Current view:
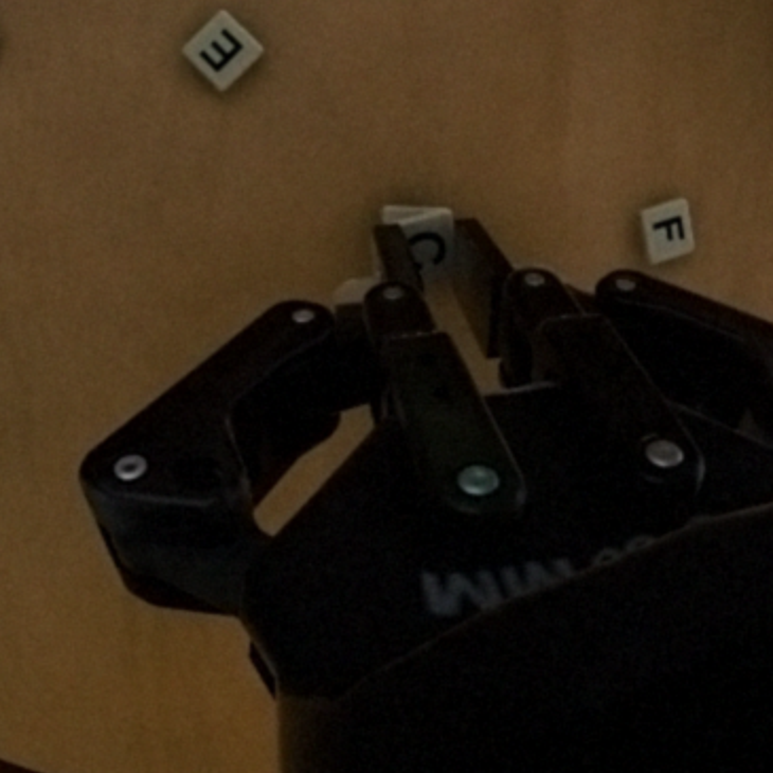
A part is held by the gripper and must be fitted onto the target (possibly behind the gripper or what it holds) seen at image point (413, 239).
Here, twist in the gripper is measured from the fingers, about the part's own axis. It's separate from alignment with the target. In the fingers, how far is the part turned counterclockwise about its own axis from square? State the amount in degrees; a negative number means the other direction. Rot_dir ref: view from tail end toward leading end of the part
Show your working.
Across its leading end, its midline runs from (388, 255) to (454, 238)
Square in the fingers, that would run from (387, 249) to (455, 244)
So it's rolled about 11° counterclockwise
Answer: 11
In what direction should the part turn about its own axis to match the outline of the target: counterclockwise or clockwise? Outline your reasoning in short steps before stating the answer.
Across its leading end, its midline runs from (388, 255) to (454, 238)
Matched to the target, that would run from (387, 246) to (455, 247)
So it's rolled about 17° counterclockwise
Answer: Clockwise
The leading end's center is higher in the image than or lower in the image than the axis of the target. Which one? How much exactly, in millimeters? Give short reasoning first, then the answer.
Leading end at (421, 246), target at (413, 239)
Gap along the axis ≈ 17.4 mm
Pushed straight on, it lands at (413, 238)
Its miss has a component of 0.5 px up in the image
Scale that way ≈ 3.34 px/mm
Offset = 0.5 / 3.34 = 0.1 mm
Answer: Higher, 0.1 mm
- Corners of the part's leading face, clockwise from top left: (380, 223), (448, 205), (460, 269), (395, 286)
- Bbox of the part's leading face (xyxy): [380, 205, 460, 286]
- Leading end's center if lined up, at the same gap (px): (420, 247)
